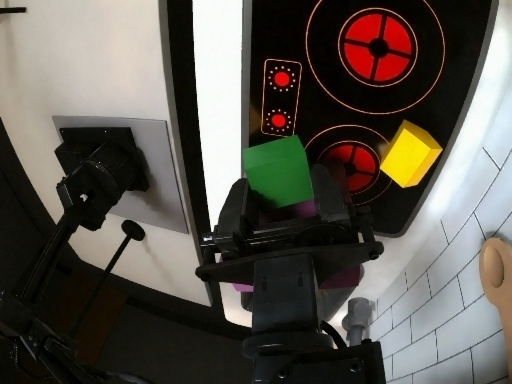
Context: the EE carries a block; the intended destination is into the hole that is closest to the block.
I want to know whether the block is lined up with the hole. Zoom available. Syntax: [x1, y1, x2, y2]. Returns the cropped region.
[210, 130, 370, 290]
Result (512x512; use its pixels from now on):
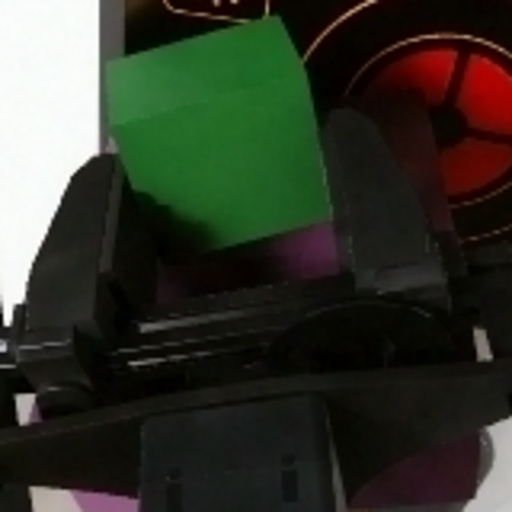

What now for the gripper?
Roll the block 12.1° clockwise, as seen from its back end. Shift the block 13.9 mm to the left and 18.7 mm toward the viewer. Then push it straight in.

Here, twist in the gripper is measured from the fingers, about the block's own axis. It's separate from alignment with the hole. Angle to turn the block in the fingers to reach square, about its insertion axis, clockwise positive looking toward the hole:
+7.1°

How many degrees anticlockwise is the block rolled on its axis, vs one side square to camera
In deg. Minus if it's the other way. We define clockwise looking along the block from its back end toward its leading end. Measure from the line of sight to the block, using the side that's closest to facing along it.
-1.0

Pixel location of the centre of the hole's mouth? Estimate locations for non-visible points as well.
(202, 311)

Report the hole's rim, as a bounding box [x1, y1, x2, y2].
[96, 252, 301, 371]

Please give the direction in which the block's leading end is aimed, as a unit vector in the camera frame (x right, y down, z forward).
[0.28, 0.75, 0.60]

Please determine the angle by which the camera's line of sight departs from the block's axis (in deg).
50.8

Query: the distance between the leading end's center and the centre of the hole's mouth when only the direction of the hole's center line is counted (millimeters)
10.8

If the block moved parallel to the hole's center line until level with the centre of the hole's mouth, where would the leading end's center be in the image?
(247, 239)

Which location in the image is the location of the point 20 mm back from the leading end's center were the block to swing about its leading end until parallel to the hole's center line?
(220, 131)

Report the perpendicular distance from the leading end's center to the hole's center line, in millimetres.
23.3

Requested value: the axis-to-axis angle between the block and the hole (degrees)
1.3
